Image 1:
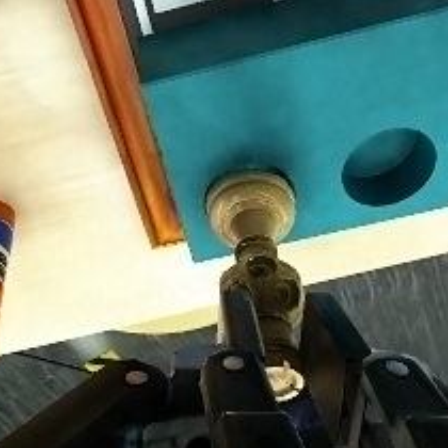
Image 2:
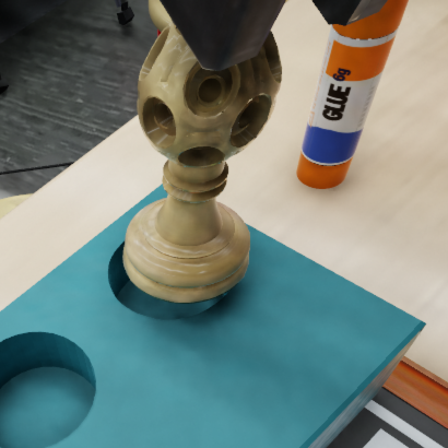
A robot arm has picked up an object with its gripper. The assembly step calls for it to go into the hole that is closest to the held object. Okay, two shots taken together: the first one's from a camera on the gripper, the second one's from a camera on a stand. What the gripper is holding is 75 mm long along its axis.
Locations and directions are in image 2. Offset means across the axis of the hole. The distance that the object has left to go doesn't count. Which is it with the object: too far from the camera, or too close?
Too close to the camera, 3 mm.
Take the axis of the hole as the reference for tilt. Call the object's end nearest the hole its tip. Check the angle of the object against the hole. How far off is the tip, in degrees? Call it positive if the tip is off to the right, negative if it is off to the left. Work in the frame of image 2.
-3°
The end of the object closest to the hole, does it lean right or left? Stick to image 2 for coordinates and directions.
It leans left.
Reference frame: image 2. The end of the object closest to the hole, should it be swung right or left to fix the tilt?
It should be swung right.
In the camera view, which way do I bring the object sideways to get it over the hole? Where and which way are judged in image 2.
To the left
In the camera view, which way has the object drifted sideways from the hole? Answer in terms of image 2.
To the right
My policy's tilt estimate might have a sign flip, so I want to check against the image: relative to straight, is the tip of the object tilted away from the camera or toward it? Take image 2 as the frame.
The tip is tilted toward the camera.
